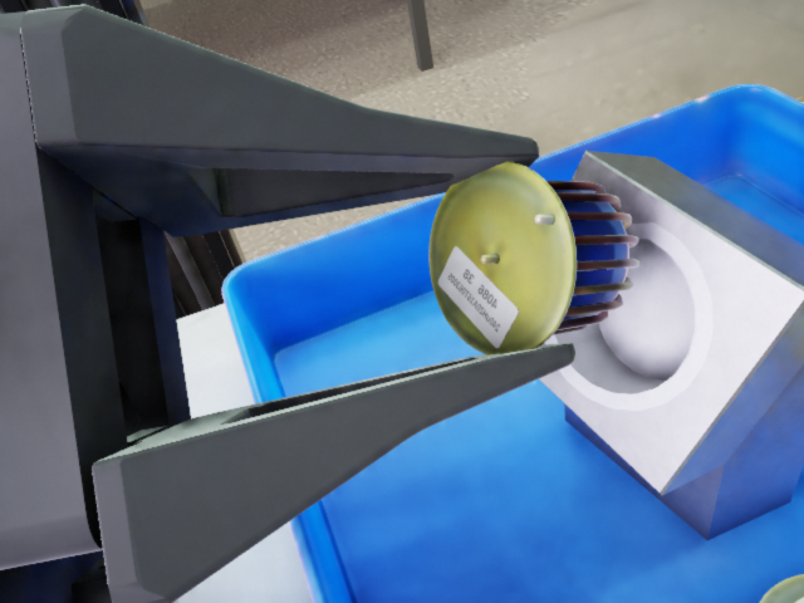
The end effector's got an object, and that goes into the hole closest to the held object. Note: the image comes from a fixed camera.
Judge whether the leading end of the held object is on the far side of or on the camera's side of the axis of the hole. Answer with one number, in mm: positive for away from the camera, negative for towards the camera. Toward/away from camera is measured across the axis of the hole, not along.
+1

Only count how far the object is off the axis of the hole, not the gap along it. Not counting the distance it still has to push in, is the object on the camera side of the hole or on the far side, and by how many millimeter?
On the far side, 1 mm.

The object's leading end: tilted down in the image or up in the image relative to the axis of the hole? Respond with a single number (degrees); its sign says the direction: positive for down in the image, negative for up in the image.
0

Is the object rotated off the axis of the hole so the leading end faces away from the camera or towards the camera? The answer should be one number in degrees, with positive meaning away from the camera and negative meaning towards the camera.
-2

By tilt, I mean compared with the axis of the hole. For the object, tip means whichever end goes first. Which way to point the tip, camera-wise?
Away from the camera.

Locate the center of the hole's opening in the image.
(616, 313)

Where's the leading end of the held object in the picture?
(581, 253)

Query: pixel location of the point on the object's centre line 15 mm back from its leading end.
(533, 257)

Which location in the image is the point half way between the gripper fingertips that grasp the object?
(547, 253)

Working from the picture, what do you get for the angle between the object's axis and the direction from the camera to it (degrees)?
37

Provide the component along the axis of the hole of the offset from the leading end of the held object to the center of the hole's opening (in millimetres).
8

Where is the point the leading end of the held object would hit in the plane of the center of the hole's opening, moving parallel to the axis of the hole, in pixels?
(603, 251)
